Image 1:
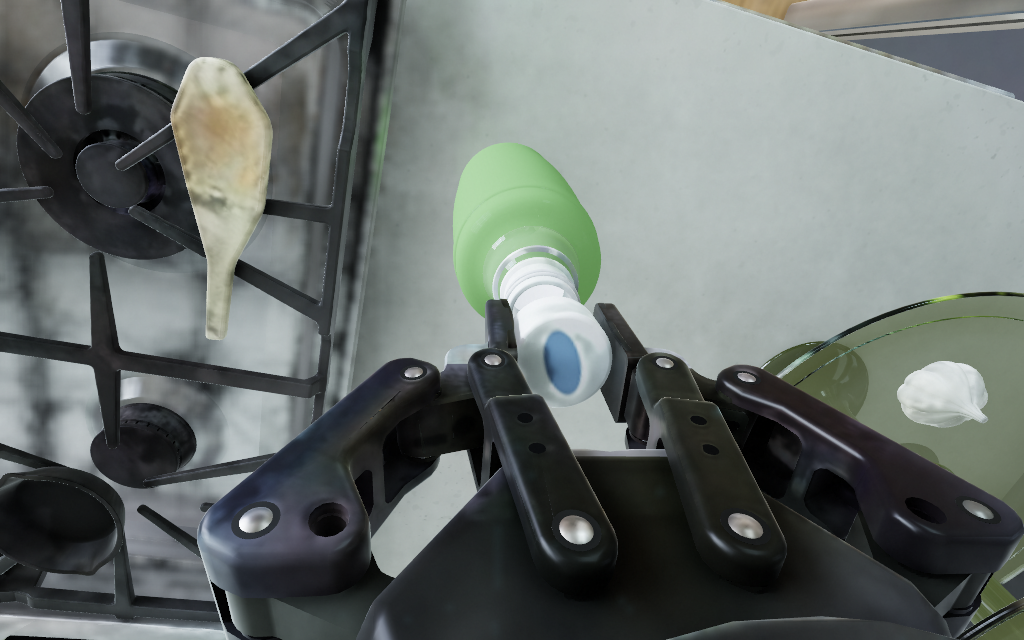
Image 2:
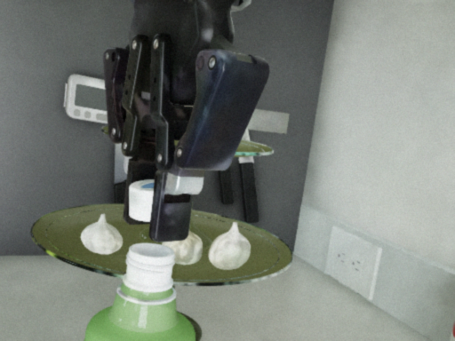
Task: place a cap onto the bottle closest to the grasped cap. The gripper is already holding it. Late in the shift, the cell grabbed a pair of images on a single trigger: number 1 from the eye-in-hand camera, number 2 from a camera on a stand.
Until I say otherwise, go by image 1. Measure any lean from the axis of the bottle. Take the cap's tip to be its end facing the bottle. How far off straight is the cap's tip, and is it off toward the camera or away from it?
6.5°, away from the camera
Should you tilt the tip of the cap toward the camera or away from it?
toward
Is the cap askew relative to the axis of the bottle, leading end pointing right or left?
Left
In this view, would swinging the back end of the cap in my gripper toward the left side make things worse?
No
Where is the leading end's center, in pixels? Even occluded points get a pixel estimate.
(552, 341)
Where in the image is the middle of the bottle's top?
(543, 314)
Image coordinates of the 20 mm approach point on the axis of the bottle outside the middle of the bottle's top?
(552, 341)
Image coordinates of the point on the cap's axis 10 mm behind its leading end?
(558, 353)
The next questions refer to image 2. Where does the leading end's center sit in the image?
(156, 214)
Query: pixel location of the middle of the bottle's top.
(152, 249)
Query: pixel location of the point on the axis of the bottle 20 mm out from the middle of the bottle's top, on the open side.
(156, 215)
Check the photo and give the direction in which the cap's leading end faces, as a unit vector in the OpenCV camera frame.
[-0.03, 0.98, 0.21]
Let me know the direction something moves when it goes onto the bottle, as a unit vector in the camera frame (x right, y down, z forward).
[-0.13, 0.98, 0.15]
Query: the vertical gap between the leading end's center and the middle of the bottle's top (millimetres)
20.9
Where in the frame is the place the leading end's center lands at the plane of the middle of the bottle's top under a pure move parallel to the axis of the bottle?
(151, 249)
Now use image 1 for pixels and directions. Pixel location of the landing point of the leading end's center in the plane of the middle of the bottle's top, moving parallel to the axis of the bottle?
(543, 313)
